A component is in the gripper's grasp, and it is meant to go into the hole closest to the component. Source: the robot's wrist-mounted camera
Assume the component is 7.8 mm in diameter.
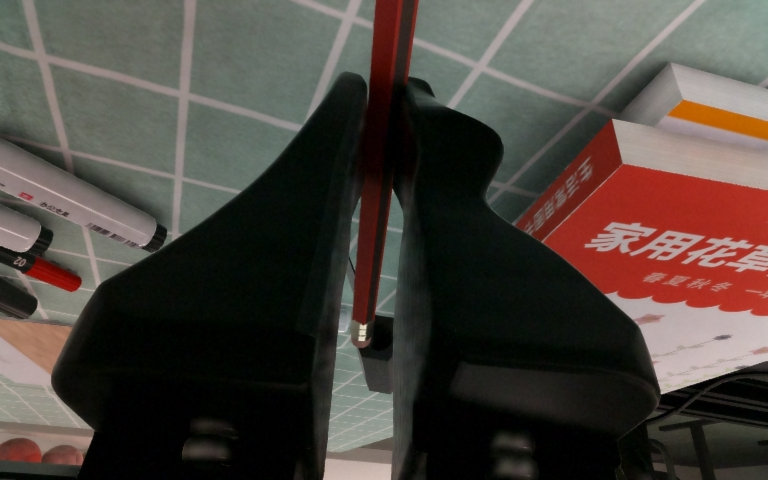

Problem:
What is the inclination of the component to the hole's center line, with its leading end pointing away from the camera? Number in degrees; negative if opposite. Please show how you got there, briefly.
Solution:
If it were straight, the component would be seen about 19° from end-on
It's seen about 28° from end-on
Its tail end leans 28 - 19 = 9° away from the camera, so its leading end points toward the camera
So: -9

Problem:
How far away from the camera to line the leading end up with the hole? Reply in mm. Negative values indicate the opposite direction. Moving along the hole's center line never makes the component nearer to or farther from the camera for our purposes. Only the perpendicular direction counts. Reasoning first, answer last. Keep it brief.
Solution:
Leading end at [360, 340], hole at [378, 337]
Gap along the axis ≈ 5.7 mm
Pushed straight in, it lands at [361, 345]
Its miss has a component of 5.2 px toward the camera
Scale that way ≈ 2.71 px/mm
Offset = 5.2 / 2.71 = 1.9 mm
So: 1.9

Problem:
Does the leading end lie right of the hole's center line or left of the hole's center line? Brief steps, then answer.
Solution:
Leading end at [360, 340], hole at [378, 337]
Gap along the axis ≈ 5.7 mm
Pushed straight in, it lands at [361, 345]
Its miss has a component of 18.4 px left
Scale that way ≈ 2.82 px/mm
Offset = 18.4 / 2.82 = 6.5 mm
So: Left

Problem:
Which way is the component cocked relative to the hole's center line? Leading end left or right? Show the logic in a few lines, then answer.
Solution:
Leading end at [360, 340]
50 mm back along its center line: [369, 251]
If it were straight, that would be at [347, 278]
The difference has a component of 26.6 px right
At about 3.79 px/mm, that's 26.6 / 3.79 = 7.0 mm
Its tail end leans asin(7.0 / 50) = 8° that way, so its leading end points left
So: Left

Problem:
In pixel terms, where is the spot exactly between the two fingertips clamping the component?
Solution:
[383, 118]

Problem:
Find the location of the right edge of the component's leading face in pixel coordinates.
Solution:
[370, 339]

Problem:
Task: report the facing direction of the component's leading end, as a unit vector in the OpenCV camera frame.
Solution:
[-0.09, 0.63, 0.77]

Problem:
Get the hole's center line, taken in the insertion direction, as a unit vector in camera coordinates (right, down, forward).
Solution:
[0.03, 0.49, 0.87]
